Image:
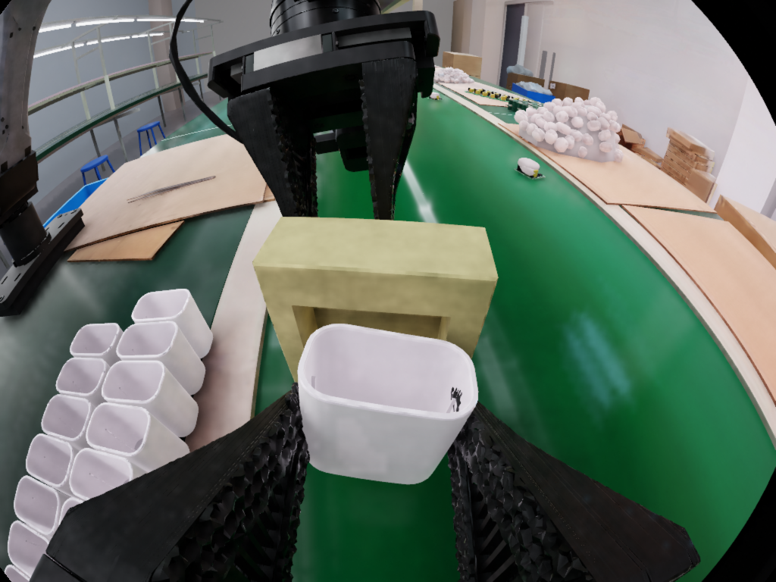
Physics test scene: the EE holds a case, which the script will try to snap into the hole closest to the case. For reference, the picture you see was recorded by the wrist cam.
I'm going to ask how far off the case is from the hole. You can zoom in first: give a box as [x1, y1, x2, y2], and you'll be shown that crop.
[270, 210, 630, 570]
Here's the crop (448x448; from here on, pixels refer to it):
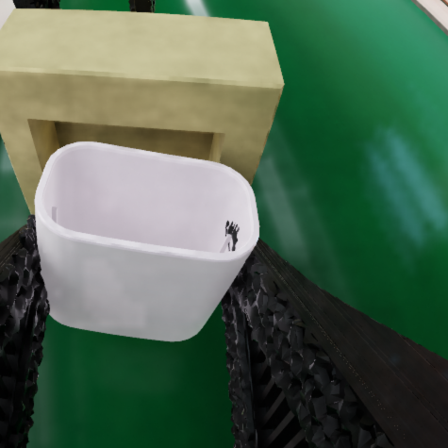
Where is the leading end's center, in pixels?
(141, 210)
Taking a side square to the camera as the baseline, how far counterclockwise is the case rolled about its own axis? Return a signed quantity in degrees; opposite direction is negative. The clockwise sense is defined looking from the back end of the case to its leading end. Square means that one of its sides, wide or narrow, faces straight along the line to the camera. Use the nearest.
-5
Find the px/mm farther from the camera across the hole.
2.1
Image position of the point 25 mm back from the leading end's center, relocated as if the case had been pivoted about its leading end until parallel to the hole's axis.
(130, 302)
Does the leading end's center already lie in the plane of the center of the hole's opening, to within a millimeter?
no
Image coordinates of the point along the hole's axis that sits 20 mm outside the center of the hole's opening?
(116, 249)
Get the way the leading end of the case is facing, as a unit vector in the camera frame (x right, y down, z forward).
[0.07, -0.56, 0.83]
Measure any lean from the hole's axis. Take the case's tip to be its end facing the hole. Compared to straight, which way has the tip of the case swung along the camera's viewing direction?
Away from the camera
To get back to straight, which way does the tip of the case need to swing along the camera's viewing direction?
Toward the camera
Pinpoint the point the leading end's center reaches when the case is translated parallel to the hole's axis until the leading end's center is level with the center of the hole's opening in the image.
(144, 186)
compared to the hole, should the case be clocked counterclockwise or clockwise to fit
counterclockwise
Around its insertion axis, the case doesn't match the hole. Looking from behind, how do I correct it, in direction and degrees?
Counter-clockwise by 8°
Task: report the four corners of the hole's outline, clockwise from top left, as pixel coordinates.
(26, 118), (225, 133), (203, 228), (55, 215)
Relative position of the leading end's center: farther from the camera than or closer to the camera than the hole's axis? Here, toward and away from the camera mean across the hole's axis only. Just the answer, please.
farther
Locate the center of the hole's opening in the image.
(126, 182)
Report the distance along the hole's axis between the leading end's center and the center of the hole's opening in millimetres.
7.9 mm
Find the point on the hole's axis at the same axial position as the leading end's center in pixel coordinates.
(122, 207)
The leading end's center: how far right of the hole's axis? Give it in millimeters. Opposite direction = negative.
4.9
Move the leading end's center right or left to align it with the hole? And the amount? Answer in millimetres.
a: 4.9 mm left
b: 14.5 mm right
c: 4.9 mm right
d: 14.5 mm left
a
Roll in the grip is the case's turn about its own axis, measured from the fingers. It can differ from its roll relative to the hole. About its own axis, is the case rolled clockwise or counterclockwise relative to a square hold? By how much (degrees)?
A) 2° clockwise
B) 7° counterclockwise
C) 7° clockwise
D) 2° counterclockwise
C
